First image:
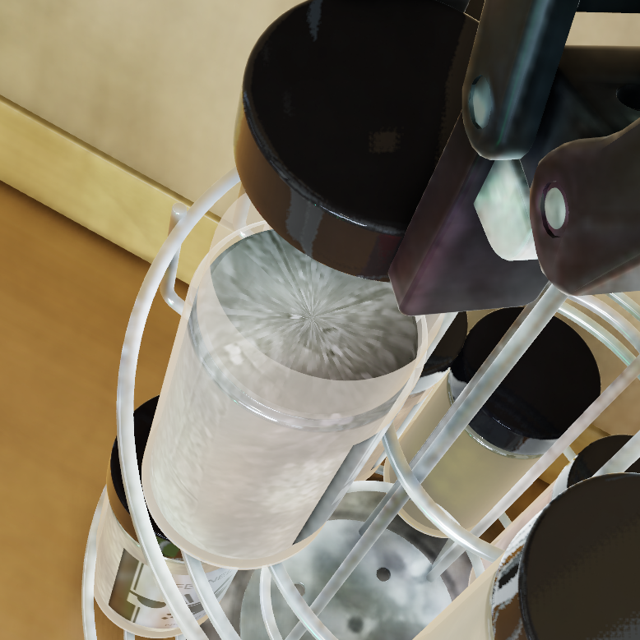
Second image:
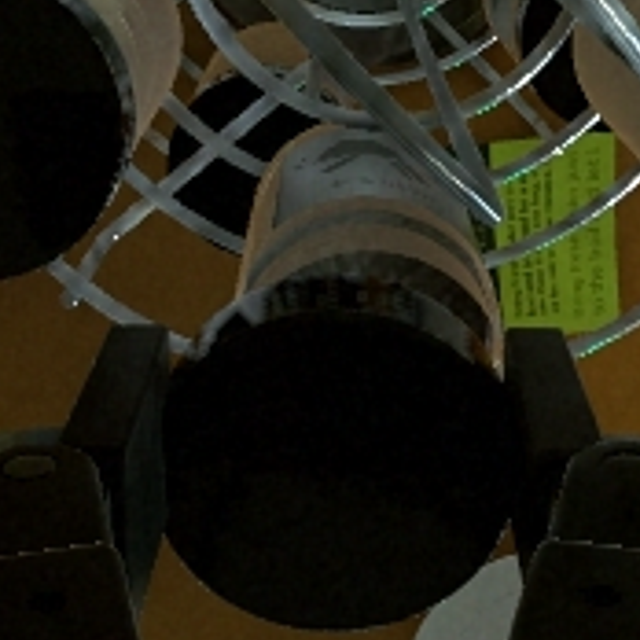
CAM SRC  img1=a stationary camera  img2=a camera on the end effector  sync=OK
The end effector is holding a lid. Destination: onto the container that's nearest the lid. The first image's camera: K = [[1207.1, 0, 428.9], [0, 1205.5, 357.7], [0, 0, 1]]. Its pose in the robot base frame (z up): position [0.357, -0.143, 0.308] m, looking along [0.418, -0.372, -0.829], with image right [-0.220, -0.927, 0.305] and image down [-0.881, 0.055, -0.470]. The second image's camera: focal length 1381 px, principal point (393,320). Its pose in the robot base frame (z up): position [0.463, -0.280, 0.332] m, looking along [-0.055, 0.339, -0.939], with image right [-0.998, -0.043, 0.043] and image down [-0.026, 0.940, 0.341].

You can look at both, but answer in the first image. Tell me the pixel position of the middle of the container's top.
(312,316)
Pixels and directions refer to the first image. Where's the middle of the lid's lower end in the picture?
(383,157)
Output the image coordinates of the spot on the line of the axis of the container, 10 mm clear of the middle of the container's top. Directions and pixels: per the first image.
(325,286)
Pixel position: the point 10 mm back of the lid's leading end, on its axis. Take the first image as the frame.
(398,113)
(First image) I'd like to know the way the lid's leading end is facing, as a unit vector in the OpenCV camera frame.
[-0.24, 0.47, 0.85]
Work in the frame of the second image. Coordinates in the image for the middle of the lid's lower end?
(336,433)
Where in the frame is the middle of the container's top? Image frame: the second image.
(365,346)
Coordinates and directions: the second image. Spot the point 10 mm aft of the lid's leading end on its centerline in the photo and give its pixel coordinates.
(335,473)
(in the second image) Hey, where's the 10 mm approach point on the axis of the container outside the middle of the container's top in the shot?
(367,370)
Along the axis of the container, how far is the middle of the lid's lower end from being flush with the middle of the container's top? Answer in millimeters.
39.0 mm
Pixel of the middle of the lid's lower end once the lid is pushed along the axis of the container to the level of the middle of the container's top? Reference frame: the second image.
(334,328)
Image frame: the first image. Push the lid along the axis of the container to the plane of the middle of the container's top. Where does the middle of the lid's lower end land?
(323,291)
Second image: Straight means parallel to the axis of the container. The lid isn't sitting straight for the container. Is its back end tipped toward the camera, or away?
Away
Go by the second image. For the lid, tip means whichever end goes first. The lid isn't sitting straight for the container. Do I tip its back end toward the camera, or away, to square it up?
Toward
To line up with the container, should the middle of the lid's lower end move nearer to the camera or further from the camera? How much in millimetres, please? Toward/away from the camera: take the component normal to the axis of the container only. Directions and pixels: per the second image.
3.2 mm further
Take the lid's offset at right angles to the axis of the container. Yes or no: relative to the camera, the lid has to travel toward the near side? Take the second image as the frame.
No
